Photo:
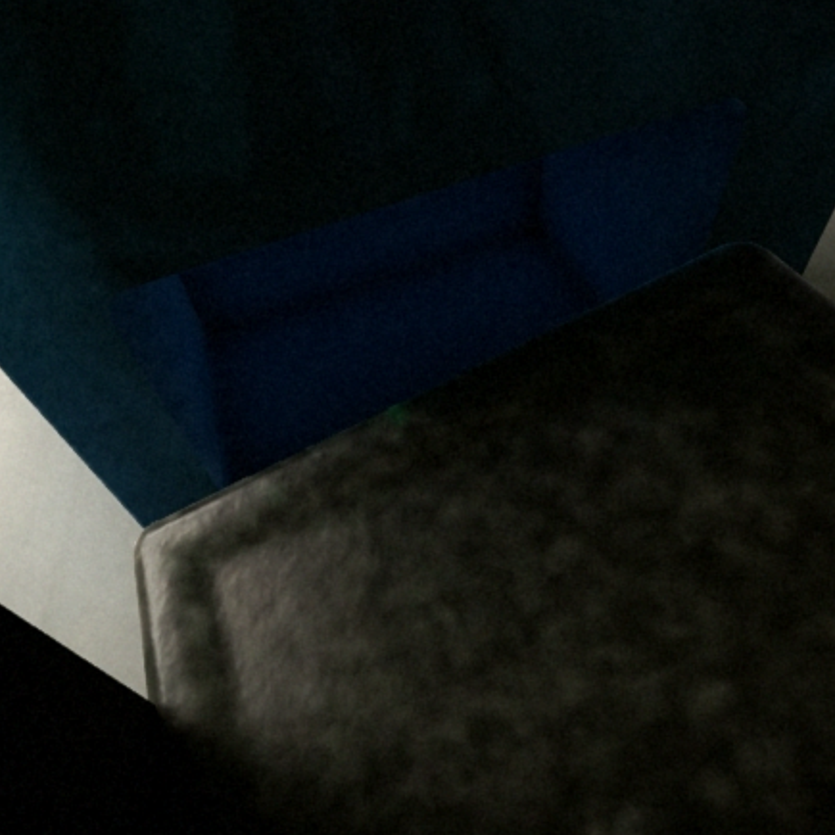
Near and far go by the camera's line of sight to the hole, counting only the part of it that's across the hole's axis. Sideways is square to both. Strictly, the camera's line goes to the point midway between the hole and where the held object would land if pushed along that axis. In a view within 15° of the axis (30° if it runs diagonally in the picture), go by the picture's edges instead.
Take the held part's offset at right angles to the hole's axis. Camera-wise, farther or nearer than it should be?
Farther

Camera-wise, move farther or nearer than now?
Nearer

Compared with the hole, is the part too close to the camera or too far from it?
Too far

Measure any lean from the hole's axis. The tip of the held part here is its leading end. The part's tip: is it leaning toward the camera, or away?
toward

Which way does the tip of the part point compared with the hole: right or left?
Left

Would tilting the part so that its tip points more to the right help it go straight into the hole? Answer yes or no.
yes

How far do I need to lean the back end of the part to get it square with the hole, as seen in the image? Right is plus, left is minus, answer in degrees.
-3°

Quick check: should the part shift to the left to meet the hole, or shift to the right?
It should shift to the right.

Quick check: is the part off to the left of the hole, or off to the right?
It's off to the left.

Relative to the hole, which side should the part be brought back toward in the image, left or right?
Right

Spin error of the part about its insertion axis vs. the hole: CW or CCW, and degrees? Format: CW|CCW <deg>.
CCW 10

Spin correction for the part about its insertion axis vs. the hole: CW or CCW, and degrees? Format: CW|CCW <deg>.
CW 10
